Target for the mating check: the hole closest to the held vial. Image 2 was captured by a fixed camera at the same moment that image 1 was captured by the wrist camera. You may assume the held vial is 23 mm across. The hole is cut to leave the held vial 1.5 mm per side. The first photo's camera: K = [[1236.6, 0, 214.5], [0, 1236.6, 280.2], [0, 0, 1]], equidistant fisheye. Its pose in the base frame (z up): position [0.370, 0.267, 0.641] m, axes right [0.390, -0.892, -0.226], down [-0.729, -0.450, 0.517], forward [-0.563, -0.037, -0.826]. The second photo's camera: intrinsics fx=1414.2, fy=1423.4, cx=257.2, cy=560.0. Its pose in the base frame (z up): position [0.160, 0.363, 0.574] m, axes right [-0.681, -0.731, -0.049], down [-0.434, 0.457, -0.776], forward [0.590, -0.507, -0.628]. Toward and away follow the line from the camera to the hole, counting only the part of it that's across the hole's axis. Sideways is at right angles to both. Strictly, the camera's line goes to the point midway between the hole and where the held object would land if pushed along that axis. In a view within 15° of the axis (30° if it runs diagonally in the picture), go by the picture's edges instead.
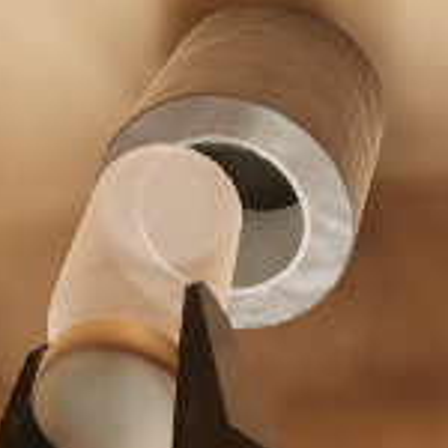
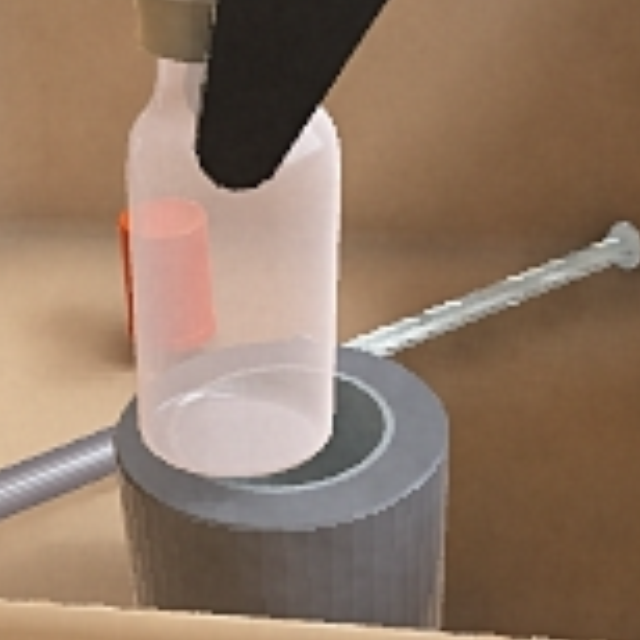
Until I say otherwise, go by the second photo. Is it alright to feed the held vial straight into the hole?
No. Swing the held vial's back end 3° to the left and 6° nearer to the camera, pivoting on its leading end. Move the held vial 5.5 mm to the right and 6.1 mm further from the camera. Then push it straight in.
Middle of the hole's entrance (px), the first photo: [221, 217]
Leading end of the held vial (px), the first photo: [168, 207]
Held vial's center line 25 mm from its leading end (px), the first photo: [143, 293]
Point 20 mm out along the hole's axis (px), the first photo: [190, 284]
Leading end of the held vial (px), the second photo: [235, 436]
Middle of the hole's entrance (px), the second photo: [280, 424]
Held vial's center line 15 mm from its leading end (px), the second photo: [234, 319]
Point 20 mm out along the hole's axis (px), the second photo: [273, 279]
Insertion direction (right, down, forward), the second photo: [0.05, 0.78, 0.63]
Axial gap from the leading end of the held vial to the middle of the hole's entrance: 2.8 mm
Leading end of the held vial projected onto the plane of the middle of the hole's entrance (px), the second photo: [237, 455]
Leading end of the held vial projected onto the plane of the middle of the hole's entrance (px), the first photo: [172, 198]
